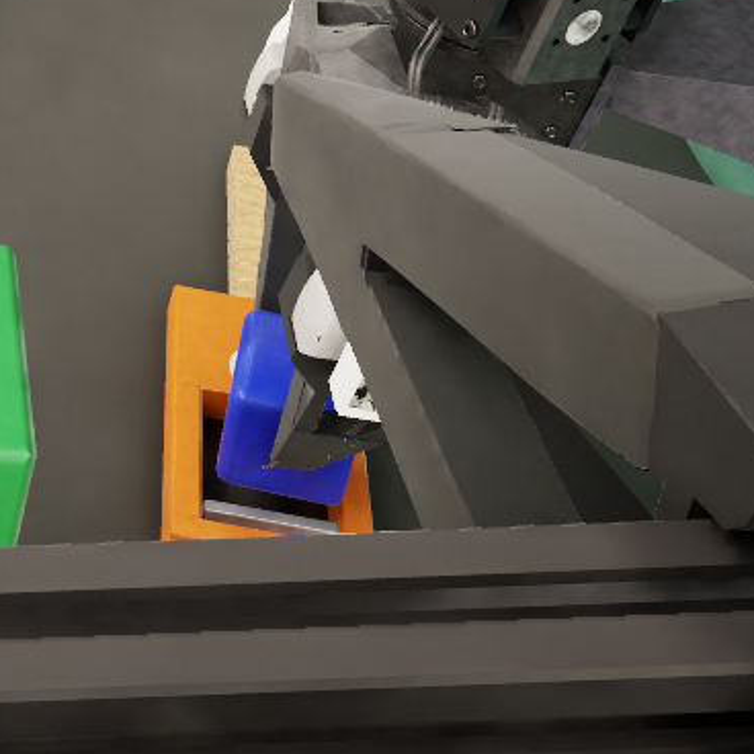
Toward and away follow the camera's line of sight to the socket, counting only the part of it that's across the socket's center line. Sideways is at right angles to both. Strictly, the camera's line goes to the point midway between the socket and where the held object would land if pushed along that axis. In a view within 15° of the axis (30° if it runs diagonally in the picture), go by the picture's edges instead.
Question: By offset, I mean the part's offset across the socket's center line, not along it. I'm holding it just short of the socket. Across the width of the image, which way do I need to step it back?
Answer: To the left.
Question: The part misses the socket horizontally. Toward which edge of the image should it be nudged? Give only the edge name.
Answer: left
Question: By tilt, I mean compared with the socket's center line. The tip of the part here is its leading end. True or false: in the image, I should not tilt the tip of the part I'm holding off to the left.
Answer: False
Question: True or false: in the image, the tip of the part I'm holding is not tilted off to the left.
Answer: True
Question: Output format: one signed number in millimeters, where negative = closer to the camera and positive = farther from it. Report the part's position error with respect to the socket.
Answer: 3.8
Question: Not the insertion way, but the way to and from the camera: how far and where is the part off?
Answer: 3.8 mm too far from the camera
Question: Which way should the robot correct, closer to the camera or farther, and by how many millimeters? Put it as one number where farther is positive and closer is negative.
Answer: -3.8 mm
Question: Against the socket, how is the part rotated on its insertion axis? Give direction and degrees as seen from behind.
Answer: Clockwise 8.5°
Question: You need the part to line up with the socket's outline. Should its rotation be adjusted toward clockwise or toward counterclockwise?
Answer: It should be adjusted toward counterclockwise.
